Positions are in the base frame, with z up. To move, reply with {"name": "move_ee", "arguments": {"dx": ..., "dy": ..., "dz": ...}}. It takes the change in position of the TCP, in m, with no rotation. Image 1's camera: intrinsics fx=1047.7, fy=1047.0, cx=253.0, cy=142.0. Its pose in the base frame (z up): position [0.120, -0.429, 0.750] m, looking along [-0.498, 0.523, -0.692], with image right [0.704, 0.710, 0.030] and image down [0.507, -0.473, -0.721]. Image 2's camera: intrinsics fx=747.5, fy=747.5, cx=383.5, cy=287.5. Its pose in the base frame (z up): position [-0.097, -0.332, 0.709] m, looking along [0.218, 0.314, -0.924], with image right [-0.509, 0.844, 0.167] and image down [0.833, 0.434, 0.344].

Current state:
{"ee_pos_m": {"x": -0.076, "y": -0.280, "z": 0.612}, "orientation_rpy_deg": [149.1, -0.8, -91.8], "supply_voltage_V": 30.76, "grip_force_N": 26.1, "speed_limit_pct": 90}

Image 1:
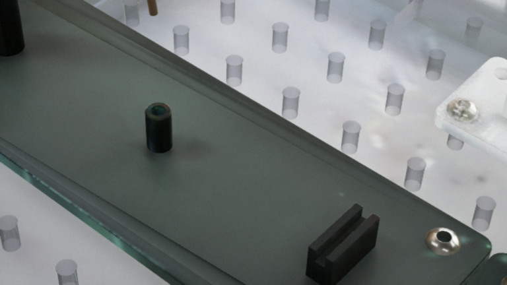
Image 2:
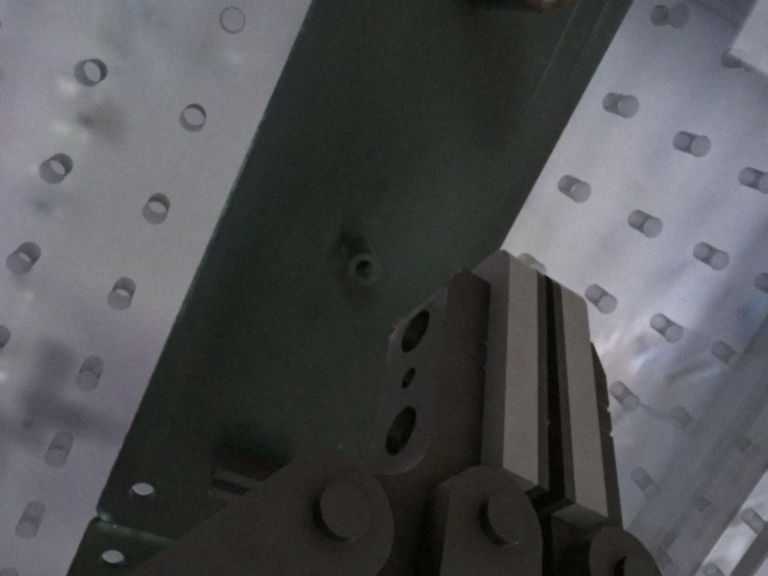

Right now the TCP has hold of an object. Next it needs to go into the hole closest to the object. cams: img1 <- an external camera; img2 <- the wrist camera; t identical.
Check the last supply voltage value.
30.76 V

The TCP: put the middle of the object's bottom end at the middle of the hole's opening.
{"name": "move_ee", "arguments": {"dx": 0.001, "dy": -0.001, "dz": -0.034}}

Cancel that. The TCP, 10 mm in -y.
{"name": "move_ee", "arguments": {"dx": 0.000, "dy": -0.010, "dz": 0.000}}
